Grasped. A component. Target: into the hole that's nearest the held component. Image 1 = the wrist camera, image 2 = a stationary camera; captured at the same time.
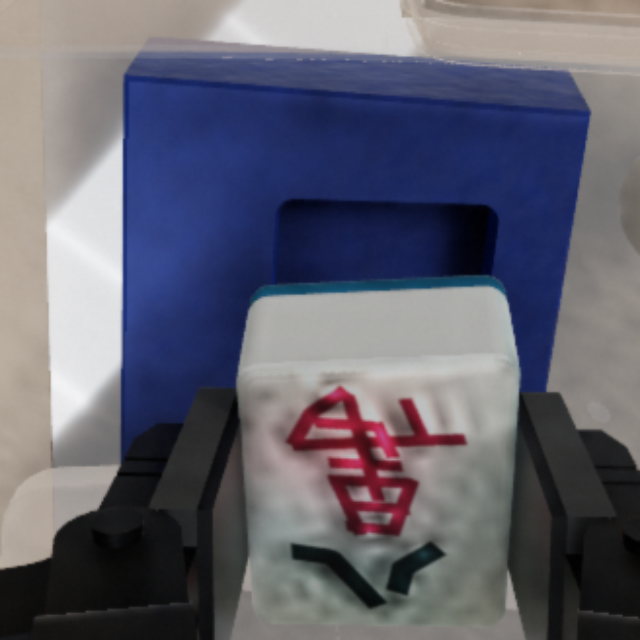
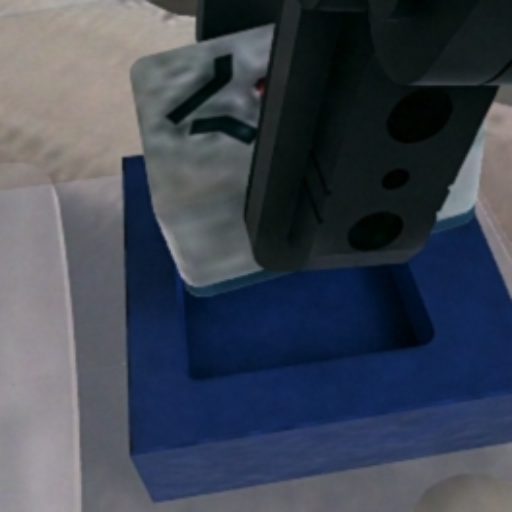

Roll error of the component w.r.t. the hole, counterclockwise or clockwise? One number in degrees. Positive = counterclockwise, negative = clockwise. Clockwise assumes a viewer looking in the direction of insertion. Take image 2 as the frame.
5
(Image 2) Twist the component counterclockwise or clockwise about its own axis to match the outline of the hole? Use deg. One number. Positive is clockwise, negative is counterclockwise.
5
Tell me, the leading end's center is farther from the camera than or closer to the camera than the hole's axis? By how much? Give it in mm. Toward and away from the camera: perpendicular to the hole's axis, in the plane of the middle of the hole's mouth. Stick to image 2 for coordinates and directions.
0.5 mm farther
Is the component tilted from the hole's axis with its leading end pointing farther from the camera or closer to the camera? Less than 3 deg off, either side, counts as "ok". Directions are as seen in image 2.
ok
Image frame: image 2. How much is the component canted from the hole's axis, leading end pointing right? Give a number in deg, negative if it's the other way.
6
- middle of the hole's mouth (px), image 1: (376, 326)
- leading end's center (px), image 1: (377, 405)
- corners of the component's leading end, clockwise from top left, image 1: (248, 272), (506, 272), (492, 525), (264, 523)
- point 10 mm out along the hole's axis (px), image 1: (376, 358)
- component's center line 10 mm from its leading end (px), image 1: (377, 455)
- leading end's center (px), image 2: (307, 183)
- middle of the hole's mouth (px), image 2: (297, 283)
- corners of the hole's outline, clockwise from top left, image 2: (171, 231), (390, 201), (437, 343), (183, 382)
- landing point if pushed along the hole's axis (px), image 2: (308, 281)
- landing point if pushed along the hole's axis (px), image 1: (376, 314)
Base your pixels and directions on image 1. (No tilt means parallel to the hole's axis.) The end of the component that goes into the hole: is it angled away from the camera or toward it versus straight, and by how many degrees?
Toward the camera, 6°
